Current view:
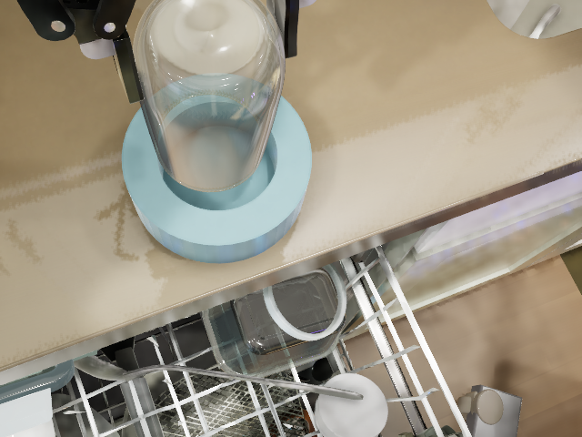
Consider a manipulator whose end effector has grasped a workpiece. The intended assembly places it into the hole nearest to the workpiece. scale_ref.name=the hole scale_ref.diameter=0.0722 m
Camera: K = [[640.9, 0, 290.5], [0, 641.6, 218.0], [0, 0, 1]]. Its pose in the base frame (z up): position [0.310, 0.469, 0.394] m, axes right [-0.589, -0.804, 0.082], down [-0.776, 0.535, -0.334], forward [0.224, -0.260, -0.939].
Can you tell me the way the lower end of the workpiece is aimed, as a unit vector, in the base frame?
[0.05, 0.01, -1.00]
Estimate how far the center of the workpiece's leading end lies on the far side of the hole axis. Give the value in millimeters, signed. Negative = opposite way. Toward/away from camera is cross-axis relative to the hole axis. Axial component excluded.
7.1
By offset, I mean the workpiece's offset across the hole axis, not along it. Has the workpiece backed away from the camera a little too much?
Yes
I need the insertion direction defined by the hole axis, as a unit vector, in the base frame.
[0.00, 0.00, -1.00]
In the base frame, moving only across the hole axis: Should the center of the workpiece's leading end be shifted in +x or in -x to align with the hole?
-x
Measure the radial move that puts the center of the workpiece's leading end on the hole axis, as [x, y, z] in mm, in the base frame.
[-8.2, 0.2, 0.0]
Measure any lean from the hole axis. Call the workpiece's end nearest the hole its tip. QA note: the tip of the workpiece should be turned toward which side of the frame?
Right
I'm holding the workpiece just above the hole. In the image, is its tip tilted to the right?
No
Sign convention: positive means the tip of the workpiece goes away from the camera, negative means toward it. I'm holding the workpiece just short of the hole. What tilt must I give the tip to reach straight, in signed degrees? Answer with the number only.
-2
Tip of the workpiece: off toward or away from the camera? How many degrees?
Away, 2°
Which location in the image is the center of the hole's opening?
(218, 154)
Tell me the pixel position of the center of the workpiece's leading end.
(210, 141)
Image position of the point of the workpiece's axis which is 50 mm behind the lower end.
(210, 102)
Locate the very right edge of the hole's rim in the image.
(277, 150)
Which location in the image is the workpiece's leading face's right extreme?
(264, 139)
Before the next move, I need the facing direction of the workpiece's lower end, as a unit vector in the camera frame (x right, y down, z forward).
[-0.12, 0.30, 0.95]
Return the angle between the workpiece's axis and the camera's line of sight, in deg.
24 degrees
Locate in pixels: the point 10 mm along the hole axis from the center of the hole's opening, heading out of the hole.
(217, 147)
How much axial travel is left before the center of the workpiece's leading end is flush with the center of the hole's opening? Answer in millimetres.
3.6 mm
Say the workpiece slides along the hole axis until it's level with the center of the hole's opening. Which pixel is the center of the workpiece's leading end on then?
(210, 144)
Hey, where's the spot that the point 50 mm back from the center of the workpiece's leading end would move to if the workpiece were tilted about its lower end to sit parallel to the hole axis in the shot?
(207, 99)
